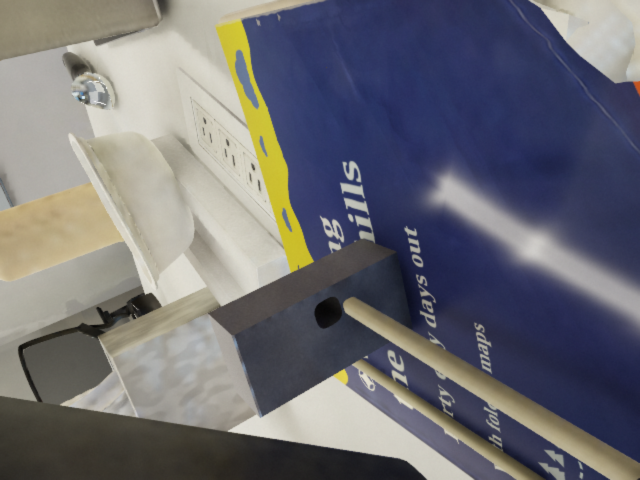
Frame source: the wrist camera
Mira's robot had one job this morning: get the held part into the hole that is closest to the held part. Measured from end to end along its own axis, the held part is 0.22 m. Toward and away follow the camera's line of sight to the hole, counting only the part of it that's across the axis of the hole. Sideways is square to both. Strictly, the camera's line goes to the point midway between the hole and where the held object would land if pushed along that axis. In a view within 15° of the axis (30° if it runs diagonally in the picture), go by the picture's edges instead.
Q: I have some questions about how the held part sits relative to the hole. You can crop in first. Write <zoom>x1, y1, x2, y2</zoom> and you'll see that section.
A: <zoom>290, 220, 420, 350</zoom>
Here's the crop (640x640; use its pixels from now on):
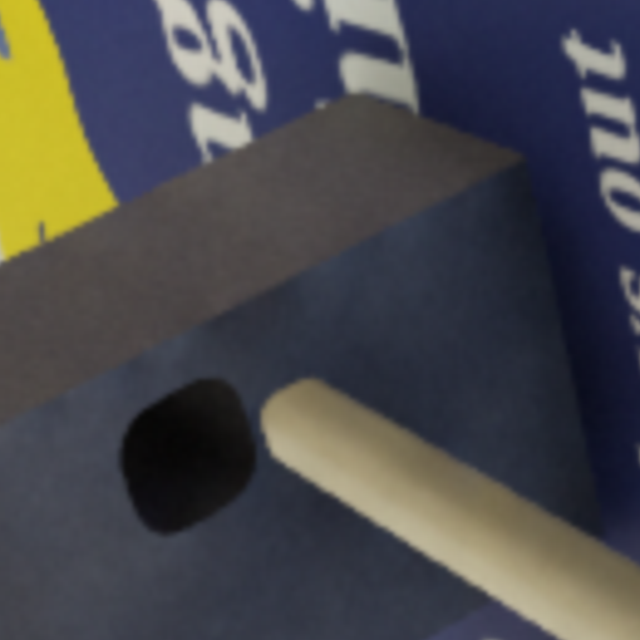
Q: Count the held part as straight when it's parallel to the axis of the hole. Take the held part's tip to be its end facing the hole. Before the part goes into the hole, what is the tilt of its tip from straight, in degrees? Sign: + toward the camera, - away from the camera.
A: -6°
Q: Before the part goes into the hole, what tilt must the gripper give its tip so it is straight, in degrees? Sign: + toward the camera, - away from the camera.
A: +6°
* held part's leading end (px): (298, 419)
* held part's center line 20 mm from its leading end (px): (457, 516)
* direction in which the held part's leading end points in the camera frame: [-0.43, -0.19, 0.88]
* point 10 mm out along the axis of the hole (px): (269, 506)
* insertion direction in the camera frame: [-0.51, -0.22, 0.83]
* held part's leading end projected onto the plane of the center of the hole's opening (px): (231, 381)
